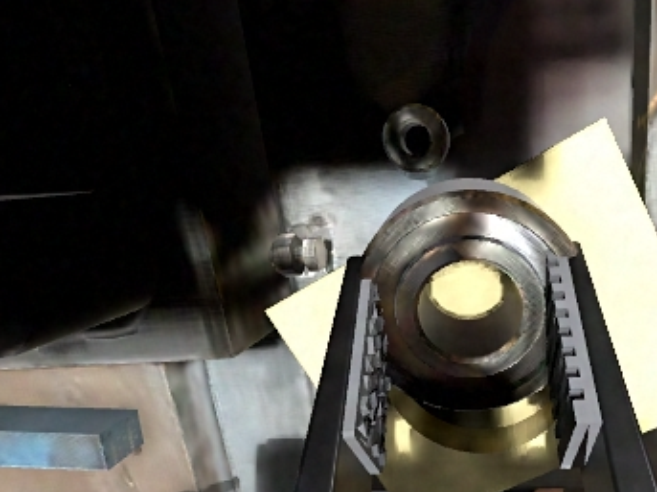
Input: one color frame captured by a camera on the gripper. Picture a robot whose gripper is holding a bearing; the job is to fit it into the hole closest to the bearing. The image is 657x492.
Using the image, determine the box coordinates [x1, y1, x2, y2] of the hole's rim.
[380, 270, 577, 452]
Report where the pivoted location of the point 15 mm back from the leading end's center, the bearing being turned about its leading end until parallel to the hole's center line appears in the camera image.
[464, 294]
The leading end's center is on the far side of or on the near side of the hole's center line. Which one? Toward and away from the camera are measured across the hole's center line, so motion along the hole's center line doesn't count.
Near side
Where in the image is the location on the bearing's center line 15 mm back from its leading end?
[469, 301]
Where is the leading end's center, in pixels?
[467, 279]
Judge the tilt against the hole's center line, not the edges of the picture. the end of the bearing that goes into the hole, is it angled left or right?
left
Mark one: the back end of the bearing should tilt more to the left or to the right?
left
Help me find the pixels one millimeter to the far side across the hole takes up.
3.4
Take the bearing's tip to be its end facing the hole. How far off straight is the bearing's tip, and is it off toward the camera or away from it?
5°, toward the camera
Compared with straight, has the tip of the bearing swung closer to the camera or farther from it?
closer
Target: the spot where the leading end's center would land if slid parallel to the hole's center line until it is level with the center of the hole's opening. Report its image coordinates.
[468, 277]
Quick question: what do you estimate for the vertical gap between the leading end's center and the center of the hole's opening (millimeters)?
3
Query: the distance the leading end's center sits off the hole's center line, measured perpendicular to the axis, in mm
25
